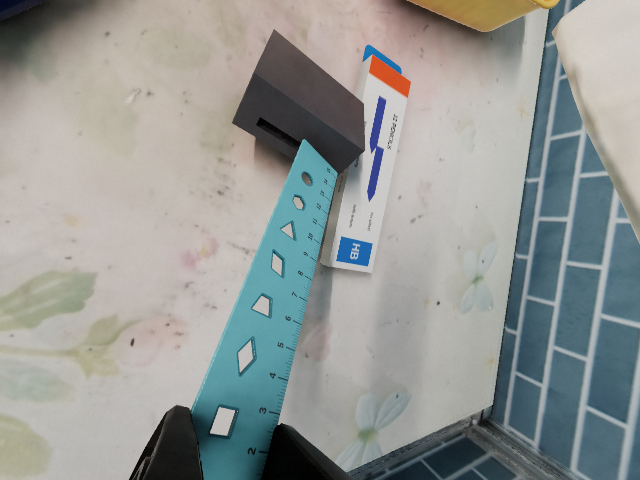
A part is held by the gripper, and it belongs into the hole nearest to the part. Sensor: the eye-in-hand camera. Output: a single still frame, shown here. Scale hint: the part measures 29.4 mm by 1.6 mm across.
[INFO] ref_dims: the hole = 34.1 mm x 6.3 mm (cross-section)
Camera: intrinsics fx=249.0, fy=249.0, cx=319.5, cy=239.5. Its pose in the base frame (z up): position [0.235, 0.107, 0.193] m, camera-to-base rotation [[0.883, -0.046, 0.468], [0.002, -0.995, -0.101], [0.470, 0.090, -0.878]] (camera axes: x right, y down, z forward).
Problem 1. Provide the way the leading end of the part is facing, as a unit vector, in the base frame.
[0.48, 0.73, -0.48]

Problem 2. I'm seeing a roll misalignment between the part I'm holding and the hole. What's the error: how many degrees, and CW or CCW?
11° CW

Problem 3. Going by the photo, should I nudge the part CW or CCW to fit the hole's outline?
Nudge it 11° CCW.

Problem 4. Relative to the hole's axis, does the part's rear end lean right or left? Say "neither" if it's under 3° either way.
left

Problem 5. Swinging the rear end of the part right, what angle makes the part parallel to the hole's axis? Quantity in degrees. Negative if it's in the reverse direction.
7

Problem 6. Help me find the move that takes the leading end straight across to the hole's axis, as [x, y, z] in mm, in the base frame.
[-21.7, 4.1, -9.0]

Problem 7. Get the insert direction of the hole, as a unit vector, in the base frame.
[0.36, 0.78, -0.51]

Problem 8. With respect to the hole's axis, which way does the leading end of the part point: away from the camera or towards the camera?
away

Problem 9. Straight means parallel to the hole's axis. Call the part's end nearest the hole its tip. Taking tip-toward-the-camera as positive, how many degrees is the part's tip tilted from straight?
-2 degrees

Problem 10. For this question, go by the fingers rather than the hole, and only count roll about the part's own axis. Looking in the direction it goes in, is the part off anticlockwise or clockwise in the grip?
clockwise

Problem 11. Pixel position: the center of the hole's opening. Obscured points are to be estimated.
(283, 137)

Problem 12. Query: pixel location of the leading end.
(321, 157)

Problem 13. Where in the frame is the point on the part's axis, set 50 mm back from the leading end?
(300, 220)

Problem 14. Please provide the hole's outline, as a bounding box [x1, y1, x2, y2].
[255, 116, 310, 155]

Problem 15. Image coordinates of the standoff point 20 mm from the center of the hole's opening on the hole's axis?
(278, 159)

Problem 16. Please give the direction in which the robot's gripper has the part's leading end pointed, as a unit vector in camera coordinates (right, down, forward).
[0.19, -0.80, 0.57]

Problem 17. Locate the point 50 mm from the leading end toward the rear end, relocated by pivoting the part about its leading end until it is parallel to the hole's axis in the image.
(312, 225)

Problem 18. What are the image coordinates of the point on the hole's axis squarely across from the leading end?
(280, 149)

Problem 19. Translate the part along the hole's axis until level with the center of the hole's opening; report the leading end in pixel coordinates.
(322, 145)

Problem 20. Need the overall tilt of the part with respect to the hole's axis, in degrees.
7°
